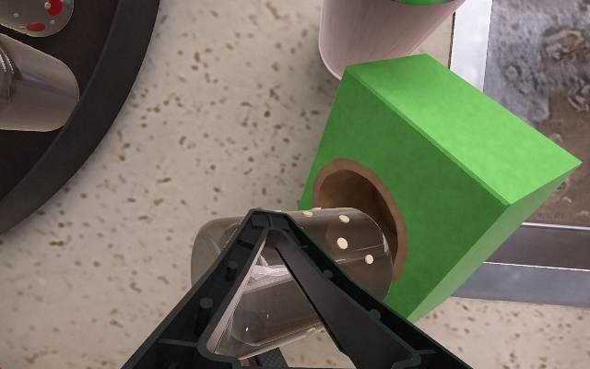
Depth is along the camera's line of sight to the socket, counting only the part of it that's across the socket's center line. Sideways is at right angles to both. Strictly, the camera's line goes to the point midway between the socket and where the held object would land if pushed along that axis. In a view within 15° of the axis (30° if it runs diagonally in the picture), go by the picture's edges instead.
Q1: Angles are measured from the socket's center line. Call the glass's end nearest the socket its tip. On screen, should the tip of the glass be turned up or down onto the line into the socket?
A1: up

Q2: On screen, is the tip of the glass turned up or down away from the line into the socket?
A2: down

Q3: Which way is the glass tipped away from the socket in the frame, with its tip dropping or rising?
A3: dropping

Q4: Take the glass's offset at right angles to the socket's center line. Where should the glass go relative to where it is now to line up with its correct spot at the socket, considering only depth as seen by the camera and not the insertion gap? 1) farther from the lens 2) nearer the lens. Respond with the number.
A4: 1

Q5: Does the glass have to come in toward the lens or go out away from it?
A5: out

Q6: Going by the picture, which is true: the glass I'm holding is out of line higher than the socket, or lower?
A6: lower

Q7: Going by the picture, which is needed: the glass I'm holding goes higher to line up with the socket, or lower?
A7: higher

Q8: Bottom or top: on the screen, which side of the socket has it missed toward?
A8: bottom

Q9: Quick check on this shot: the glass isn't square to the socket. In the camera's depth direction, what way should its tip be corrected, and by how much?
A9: Toward the camera, 5°

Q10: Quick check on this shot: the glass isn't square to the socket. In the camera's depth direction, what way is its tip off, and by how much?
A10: Away from the camera, 5°

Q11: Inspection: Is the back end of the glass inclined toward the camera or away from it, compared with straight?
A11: The back end is inclined 5° toward the camera.
